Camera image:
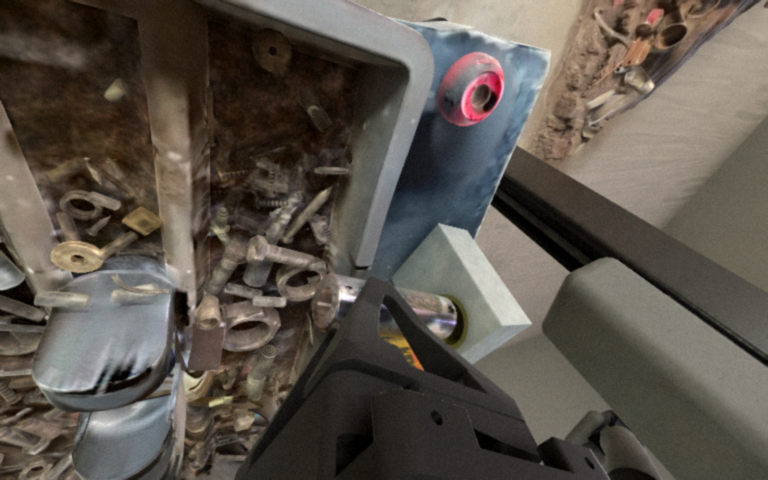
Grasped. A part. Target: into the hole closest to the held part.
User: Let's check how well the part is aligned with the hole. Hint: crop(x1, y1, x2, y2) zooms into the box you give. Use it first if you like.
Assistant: crop(280, 210, 500, 430)
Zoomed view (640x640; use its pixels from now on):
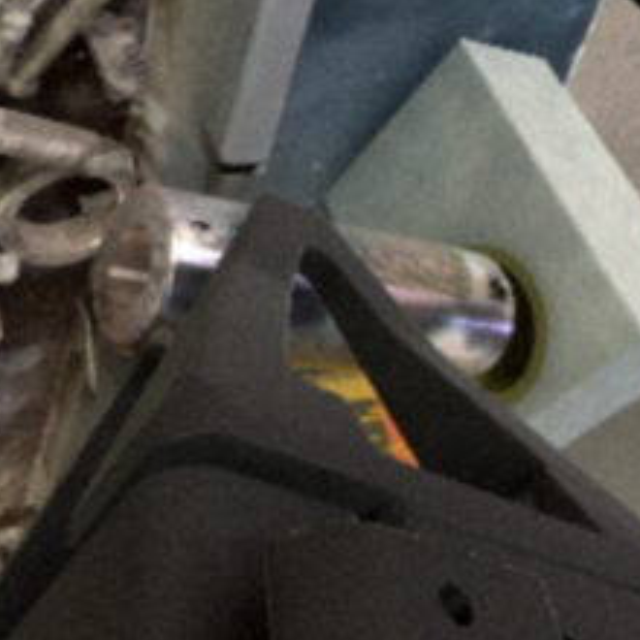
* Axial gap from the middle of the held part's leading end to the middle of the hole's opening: 10 mm

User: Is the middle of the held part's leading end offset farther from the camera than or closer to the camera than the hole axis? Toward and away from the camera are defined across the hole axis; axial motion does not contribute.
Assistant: Closer

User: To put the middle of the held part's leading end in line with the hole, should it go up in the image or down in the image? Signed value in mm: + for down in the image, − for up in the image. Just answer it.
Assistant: 2
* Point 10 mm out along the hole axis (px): (450, 327)

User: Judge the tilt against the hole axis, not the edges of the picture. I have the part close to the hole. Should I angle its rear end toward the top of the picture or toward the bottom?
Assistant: Bottom

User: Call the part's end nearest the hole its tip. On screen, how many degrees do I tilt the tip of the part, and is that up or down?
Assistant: 6°, up
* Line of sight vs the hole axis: 41°
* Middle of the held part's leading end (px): (466, 315)
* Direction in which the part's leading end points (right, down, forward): [0.78, 0.24, 0.58]
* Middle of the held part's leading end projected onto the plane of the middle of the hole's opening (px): (497, 314)
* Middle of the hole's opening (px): (481, 326)
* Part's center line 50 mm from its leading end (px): (283, 291)
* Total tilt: 6°
